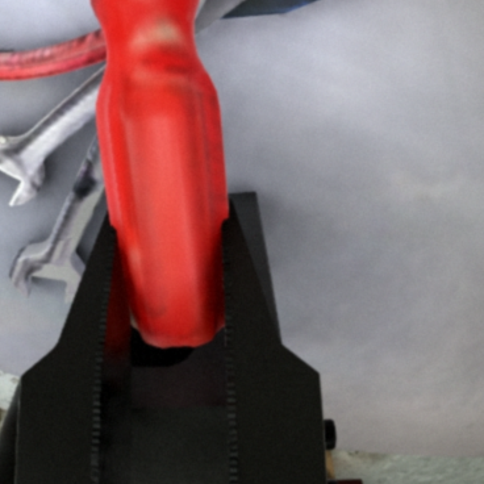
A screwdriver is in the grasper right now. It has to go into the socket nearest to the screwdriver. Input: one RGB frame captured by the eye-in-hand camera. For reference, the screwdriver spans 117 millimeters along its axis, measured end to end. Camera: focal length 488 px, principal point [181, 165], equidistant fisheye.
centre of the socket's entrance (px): [157, 332]
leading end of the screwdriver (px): [182, 330]
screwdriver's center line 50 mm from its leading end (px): [153, 67]
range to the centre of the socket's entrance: 11.4 cm
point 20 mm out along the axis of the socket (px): [143, 264]
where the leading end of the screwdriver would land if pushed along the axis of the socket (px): [188, 369]
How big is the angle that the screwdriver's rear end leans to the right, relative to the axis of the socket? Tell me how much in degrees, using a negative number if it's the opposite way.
3
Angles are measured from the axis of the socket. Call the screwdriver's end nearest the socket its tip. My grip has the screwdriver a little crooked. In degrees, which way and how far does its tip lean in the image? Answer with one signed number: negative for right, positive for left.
3°
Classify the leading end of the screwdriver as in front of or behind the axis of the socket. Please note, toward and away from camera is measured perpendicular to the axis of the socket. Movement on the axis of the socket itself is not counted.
in front
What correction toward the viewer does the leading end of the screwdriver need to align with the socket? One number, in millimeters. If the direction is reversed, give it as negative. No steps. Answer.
-13
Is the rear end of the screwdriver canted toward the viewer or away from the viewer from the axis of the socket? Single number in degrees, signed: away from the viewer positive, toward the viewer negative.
12
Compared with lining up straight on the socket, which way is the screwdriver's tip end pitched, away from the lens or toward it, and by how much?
Toward the lens, 12°
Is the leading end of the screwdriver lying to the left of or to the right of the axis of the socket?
right
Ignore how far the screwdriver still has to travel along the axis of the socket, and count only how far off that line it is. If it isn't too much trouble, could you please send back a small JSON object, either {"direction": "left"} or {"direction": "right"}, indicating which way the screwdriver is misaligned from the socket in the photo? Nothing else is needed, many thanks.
{"direction": "right"}
